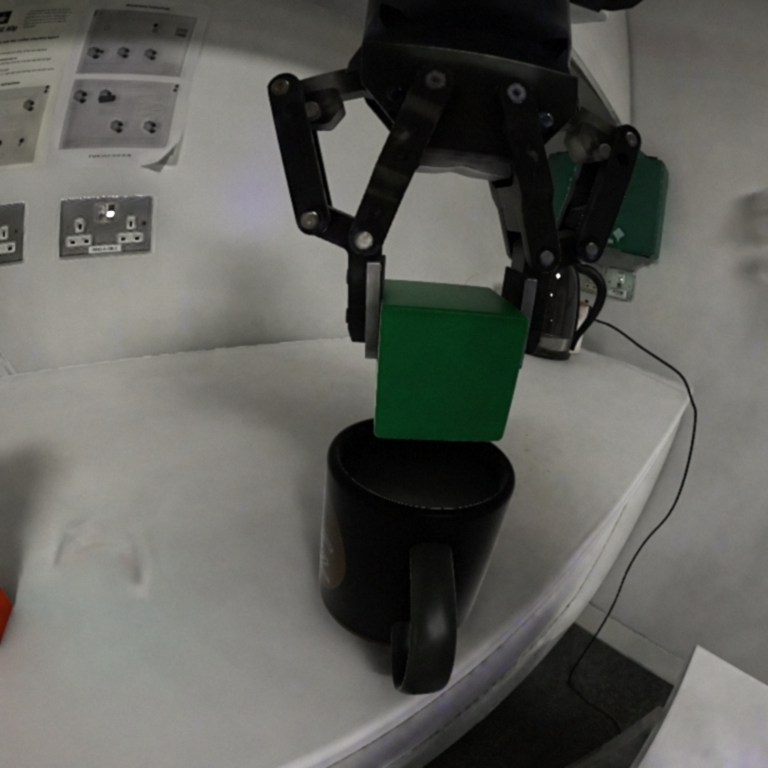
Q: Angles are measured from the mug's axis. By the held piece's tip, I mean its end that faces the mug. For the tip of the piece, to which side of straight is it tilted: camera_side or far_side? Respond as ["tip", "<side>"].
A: ["tip", "far_side"]
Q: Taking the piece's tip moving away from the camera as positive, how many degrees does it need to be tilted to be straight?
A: -6.6°
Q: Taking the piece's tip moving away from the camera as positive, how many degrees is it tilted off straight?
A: 6.6°
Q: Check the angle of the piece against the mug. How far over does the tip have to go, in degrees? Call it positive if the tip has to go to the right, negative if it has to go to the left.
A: -1.8°
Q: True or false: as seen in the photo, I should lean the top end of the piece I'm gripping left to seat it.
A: False
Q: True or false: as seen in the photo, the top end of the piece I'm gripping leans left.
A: True
